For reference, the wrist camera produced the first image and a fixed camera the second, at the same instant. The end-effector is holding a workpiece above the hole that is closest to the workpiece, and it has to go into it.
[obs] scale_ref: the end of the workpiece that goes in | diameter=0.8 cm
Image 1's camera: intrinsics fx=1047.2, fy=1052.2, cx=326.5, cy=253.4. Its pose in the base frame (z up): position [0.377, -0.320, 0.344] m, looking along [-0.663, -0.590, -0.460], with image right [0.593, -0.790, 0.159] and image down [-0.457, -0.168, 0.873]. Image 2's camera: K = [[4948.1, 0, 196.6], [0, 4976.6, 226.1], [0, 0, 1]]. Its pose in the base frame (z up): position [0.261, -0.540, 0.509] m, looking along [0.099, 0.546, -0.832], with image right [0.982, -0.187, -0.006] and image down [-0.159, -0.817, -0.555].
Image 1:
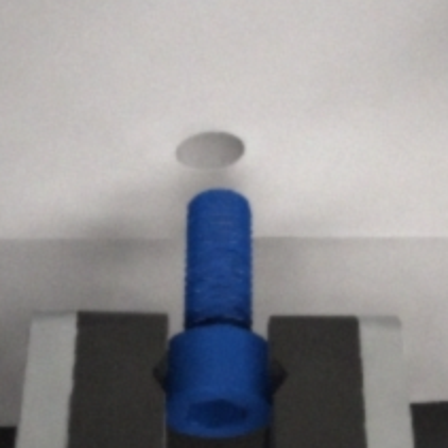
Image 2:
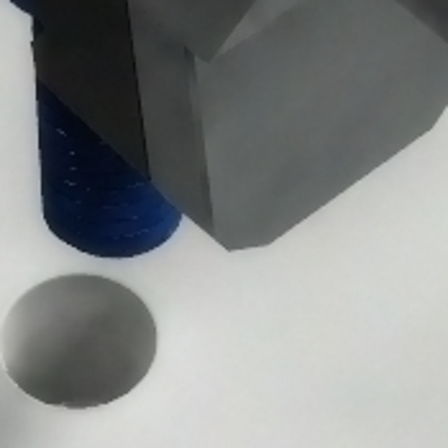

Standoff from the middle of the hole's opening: 10.4 mm

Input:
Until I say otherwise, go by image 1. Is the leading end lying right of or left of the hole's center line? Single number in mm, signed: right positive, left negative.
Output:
+0.3
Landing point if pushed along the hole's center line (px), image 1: (210, 139)
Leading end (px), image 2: (113, 210)
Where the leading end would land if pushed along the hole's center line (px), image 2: (116, 311)
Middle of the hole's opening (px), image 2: (77, 339)
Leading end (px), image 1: (219, 208)

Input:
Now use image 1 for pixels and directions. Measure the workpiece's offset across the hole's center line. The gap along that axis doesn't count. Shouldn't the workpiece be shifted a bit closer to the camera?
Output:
No

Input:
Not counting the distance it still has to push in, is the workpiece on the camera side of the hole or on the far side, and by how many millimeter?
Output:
On the camera side, 3.0 mm.

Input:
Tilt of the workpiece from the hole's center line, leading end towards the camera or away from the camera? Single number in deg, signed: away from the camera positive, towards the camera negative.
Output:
+6

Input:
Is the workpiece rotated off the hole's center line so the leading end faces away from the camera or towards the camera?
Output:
Away

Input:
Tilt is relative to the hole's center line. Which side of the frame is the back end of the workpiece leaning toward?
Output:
Left

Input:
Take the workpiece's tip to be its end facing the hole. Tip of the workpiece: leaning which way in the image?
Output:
Right
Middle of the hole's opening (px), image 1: (210, 152)
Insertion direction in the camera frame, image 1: [-0.16, -0.87, 0.46]
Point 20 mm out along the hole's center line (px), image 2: (68, 142)
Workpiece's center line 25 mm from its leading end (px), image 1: (217, 388)
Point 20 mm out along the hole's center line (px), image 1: (227, 287)

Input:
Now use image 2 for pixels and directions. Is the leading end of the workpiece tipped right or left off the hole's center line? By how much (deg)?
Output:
0°
